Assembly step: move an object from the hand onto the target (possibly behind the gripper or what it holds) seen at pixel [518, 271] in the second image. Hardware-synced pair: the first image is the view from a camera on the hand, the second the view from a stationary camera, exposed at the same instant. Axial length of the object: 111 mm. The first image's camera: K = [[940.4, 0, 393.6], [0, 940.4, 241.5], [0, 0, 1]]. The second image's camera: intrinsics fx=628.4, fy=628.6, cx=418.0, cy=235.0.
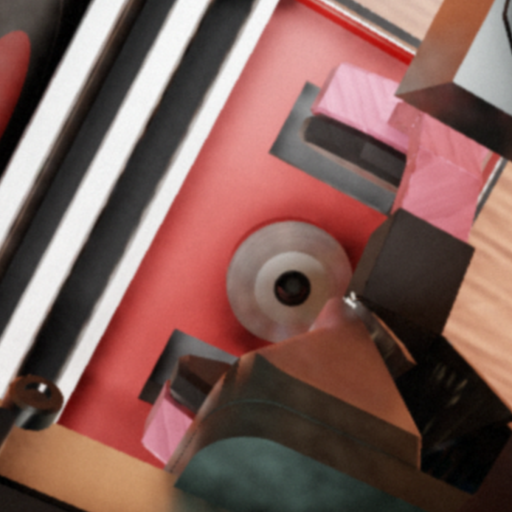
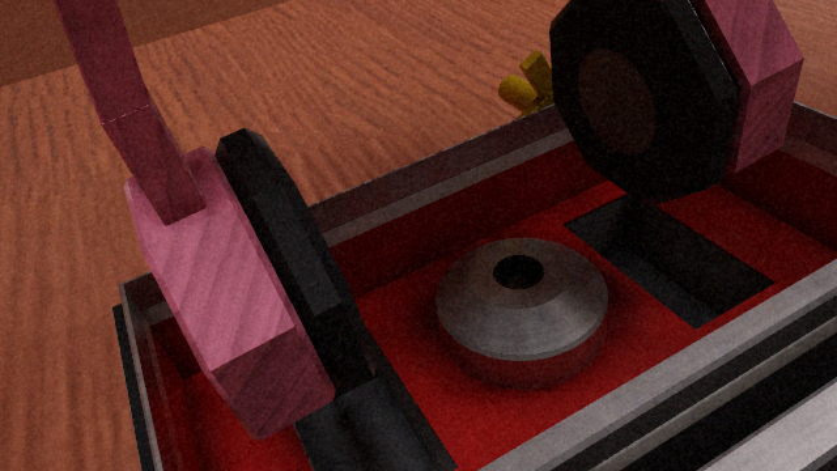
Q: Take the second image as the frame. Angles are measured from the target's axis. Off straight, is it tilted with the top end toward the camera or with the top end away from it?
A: Top toward
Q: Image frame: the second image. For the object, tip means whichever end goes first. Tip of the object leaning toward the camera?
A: No
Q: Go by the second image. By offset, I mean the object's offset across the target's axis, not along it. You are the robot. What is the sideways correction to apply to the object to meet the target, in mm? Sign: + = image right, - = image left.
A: +6 mm
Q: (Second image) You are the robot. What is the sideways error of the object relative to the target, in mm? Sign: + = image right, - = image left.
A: -6 mm
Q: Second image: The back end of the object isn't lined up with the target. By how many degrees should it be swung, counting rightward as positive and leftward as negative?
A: +2°
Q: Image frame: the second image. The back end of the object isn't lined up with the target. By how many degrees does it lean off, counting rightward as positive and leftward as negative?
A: -2°
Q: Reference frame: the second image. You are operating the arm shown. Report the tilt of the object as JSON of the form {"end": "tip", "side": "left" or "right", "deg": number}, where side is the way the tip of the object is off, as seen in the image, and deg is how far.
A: {"end": "tip", "side": "right", "deg": 2}
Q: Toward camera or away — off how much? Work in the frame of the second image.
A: 3 mm toward the camera.
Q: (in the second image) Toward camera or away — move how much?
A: 3 mm away from the camera.
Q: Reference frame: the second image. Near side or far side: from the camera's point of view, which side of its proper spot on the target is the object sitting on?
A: Near side
